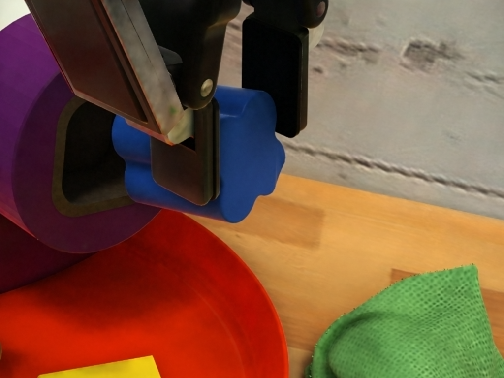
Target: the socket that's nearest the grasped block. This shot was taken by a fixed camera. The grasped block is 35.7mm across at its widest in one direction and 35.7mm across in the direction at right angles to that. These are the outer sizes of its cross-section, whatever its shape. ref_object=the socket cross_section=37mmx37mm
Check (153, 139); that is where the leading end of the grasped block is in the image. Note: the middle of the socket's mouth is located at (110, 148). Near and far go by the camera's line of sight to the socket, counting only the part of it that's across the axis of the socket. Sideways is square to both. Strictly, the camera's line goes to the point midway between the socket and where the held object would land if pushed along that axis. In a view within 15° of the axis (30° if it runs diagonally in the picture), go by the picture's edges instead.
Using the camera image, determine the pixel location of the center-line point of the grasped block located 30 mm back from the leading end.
(224, 152)
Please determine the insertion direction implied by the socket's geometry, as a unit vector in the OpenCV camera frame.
[-0.68, -0.37, 0.64]
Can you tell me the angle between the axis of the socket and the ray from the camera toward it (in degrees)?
44 degrees
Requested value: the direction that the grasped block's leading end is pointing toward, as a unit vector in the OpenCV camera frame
[-0.80, -0.16, 0.58]
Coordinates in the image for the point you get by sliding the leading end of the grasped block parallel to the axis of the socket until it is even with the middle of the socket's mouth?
(142, 133)
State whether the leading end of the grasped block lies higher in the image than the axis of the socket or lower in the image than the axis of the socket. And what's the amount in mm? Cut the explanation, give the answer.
Higher, 9.3 mm
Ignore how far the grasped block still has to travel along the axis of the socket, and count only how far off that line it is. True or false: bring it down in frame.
True
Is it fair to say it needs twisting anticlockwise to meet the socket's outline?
No
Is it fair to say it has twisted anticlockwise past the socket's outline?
Yes
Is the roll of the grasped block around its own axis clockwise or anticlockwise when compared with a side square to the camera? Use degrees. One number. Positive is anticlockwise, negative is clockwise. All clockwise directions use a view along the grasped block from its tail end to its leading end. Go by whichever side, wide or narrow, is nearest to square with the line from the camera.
36
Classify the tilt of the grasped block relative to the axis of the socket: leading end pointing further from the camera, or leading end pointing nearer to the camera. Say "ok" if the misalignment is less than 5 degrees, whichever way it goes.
ok
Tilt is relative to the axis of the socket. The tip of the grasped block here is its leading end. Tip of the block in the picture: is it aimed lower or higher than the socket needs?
lower
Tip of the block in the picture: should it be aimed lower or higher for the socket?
higher
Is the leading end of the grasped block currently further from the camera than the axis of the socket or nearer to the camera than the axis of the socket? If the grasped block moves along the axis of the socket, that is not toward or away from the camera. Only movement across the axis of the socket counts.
Further
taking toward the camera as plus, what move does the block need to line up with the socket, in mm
+9.1 mm
